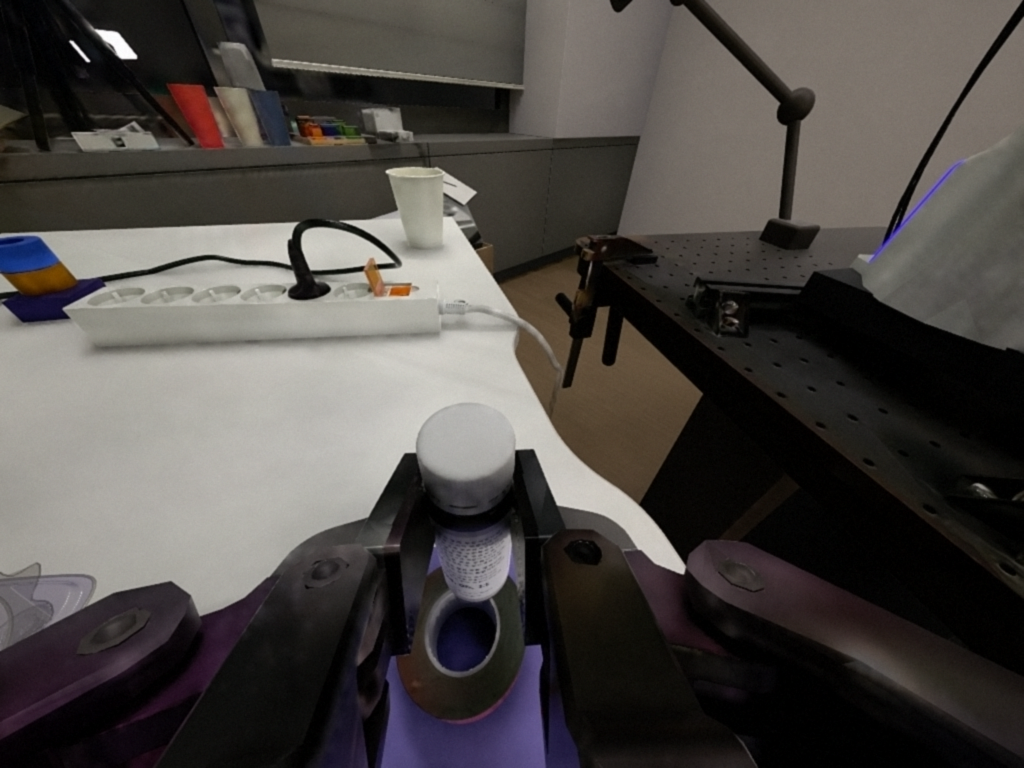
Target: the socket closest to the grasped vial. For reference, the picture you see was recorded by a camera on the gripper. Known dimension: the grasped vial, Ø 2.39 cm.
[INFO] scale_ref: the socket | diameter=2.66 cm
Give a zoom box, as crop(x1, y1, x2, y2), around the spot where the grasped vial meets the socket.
crop(310, 410, 630, 730)
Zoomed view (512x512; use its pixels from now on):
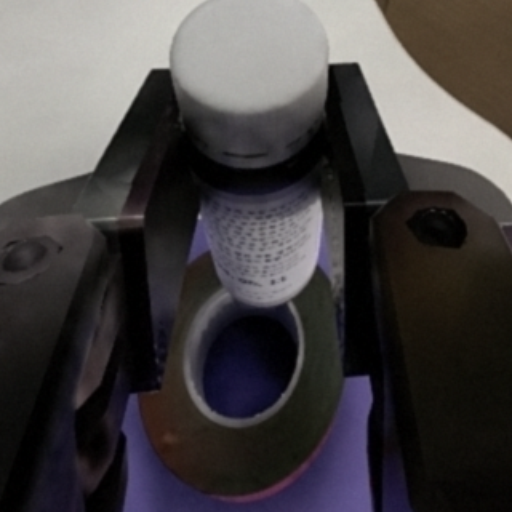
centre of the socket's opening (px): (244, 346)
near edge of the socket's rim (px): (253, 416)
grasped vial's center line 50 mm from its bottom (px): (258, 146)
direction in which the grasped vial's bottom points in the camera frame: [-0.04, 0.74, 0.67]
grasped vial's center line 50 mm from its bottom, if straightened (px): (257, 137)
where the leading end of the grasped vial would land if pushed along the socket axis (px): (270, 289)

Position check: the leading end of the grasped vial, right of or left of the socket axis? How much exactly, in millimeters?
right, 9 mm

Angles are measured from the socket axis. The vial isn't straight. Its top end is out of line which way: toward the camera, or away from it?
toward

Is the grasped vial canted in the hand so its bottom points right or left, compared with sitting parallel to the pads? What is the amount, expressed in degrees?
0 deg

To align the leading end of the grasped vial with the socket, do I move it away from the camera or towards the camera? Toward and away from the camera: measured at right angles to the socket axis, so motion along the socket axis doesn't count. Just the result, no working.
towards

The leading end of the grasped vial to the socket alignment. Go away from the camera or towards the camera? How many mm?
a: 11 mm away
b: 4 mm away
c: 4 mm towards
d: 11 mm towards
d
